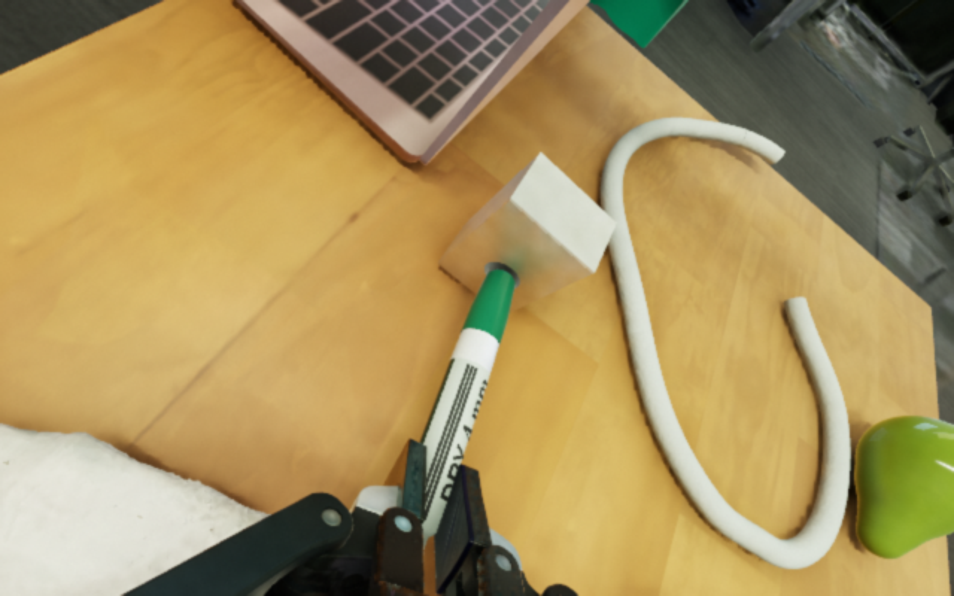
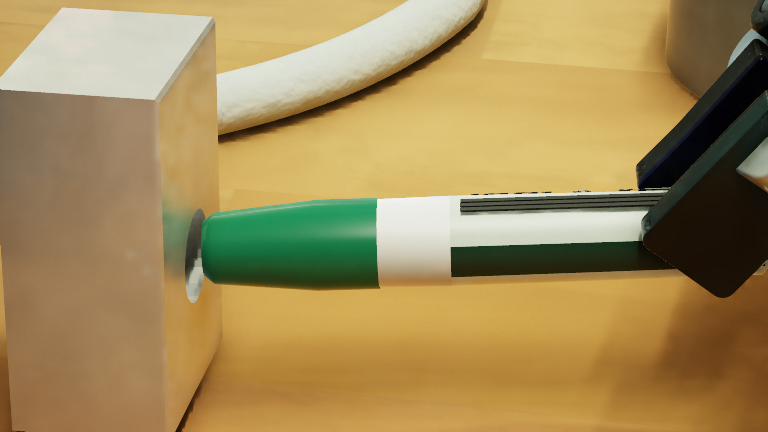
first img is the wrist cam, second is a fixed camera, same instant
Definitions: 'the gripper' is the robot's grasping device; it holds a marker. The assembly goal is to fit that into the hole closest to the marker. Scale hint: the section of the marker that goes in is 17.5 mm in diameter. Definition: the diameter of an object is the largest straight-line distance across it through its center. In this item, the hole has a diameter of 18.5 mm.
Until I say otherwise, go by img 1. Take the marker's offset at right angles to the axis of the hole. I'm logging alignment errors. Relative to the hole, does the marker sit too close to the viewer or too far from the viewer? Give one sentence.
It sits too close to the viewer.
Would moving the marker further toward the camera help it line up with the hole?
No
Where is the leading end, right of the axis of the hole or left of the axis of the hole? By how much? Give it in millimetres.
Right, 0.3 mm
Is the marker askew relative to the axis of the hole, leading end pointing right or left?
Left
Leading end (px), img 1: (502, 276)
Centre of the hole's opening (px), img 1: (501, 275)
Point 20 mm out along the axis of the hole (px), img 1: (483, 307)
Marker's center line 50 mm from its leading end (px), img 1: (466, 372)
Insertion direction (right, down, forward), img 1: [0.45, -0.74, 0.50]
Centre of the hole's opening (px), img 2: (196, 255)
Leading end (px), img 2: (204, 248)
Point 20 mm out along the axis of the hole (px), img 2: (296, 263)
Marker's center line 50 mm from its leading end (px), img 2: (461, 242)
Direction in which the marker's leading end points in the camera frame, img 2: [-1.00, 0.02, 0.05]
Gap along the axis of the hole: 1.7 mm
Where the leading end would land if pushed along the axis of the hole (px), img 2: (195, 247)
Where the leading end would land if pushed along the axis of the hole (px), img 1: (503, 274)
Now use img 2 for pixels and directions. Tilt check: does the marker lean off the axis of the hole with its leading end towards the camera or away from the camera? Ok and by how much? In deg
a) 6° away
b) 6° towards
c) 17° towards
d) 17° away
b
